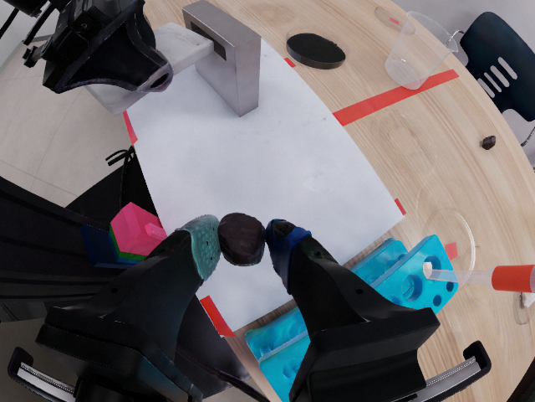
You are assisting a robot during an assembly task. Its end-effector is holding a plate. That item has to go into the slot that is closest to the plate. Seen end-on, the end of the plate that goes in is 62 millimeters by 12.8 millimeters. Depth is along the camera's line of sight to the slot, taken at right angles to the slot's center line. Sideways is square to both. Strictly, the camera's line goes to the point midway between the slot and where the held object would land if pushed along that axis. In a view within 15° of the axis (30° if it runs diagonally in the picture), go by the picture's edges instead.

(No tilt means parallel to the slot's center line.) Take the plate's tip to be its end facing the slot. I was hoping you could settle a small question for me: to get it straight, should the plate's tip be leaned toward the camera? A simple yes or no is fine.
Yes

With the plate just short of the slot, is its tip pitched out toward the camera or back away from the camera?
Back away from the camera

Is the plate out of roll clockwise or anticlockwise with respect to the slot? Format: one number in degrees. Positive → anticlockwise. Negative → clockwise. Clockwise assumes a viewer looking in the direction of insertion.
-3

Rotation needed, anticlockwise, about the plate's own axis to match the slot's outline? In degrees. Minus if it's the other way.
3

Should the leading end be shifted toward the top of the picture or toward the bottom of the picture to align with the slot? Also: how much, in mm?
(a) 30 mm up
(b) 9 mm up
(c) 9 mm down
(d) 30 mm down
c

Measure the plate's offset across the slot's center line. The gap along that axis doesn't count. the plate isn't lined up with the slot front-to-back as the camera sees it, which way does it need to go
forward, toward the camera

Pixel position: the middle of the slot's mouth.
[207, 39]

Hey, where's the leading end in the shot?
[192, 35]

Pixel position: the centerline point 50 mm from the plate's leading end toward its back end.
[147, 59]

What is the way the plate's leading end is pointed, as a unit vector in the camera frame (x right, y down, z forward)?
[0.60, -0.70, 0.39]

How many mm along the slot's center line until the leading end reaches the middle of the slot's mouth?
8 mm

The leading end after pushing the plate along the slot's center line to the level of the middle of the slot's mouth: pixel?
[199, 32]

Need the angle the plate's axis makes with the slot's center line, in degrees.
17°
